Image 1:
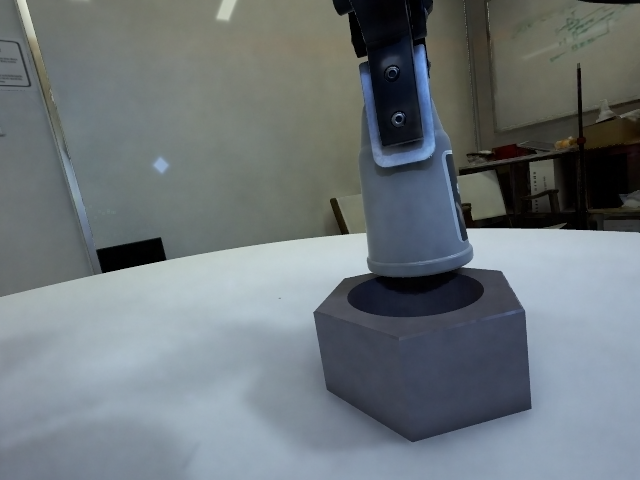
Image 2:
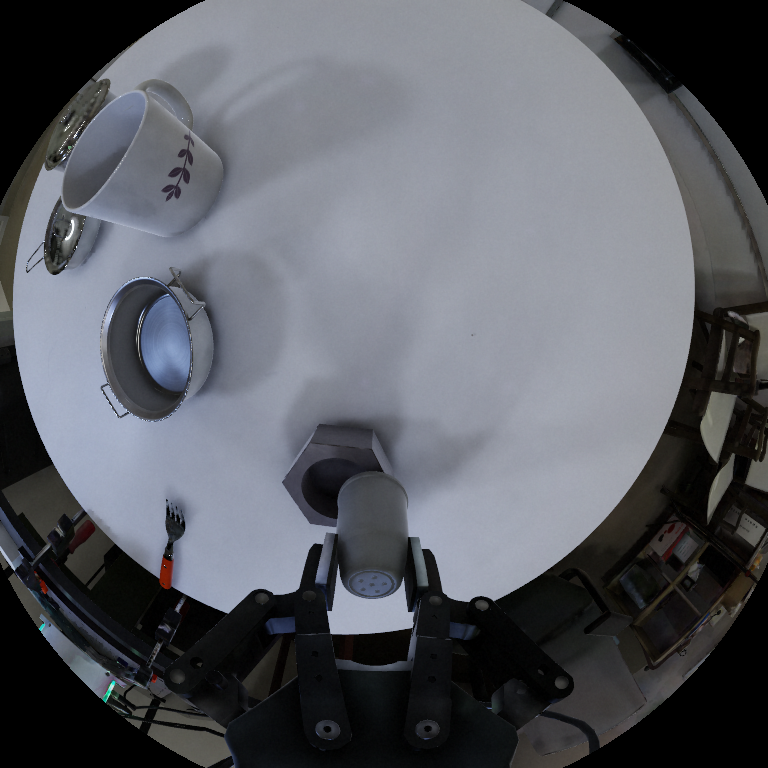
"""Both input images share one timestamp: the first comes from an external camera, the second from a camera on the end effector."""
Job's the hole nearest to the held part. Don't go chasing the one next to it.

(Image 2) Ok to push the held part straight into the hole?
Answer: Not yet. Shift the held part 23.3 mm left. Then push it straight in.
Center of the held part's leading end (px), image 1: (418, 262)
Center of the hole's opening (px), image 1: (411, 289)
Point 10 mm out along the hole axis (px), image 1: (408, 264)
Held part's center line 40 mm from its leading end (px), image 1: (405, 173)
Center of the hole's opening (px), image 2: (338, 490)
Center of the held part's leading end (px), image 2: (372, 500)
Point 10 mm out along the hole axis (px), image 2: (336, 499)
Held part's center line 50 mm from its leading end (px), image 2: (372, 553)
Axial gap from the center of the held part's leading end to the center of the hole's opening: 4.3 mm
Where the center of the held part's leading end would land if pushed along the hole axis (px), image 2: (373, 496)
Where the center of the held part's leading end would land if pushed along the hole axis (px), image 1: (419, 271)
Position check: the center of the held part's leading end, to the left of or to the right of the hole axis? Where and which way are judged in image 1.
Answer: Right
